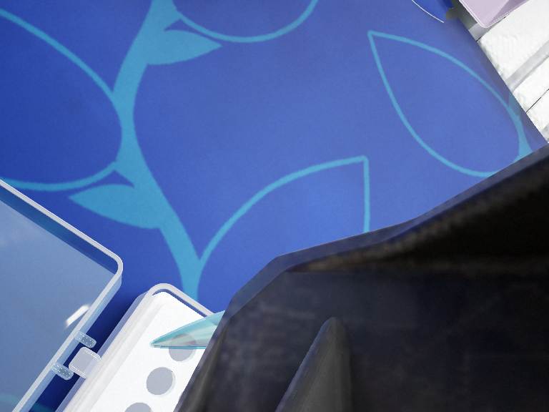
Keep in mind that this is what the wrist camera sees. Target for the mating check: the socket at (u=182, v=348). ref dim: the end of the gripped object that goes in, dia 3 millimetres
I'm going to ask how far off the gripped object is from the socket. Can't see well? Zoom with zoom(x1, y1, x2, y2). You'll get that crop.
zoom(80, 260, 230, 410)
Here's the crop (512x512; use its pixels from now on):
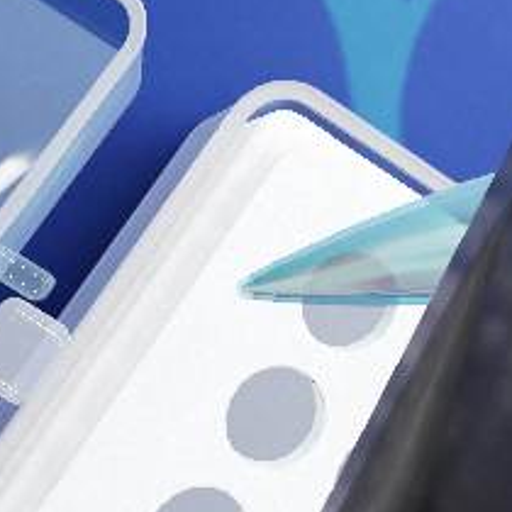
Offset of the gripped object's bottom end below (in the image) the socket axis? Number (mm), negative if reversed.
-1.8
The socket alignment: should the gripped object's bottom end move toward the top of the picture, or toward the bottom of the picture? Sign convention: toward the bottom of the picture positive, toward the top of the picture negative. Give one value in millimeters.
+1.8
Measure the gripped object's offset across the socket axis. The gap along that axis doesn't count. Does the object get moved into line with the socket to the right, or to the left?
right
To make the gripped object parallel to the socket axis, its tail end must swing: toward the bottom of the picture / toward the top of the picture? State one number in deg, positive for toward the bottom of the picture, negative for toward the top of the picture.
+7
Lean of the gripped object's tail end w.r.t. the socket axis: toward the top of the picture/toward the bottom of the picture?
up
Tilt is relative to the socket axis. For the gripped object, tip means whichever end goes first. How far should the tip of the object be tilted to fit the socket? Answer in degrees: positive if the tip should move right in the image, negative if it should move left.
+11°
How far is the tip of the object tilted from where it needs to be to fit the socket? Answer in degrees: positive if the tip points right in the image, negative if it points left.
-11°
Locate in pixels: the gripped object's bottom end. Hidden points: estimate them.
x=245, y=288
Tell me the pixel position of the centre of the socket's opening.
x=349, y=302
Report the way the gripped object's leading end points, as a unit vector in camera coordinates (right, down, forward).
[-0.53, 0.30, 0.79]
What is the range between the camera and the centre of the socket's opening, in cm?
14.0 cm
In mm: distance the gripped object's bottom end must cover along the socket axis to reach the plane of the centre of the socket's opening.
Unclear when looking along the axis: roughly 2 to 17 mm. A side view would help.
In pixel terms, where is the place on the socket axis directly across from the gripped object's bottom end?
x=364, y=308
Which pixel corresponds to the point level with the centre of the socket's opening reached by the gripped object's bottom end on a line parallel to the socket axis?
x=234, y=282
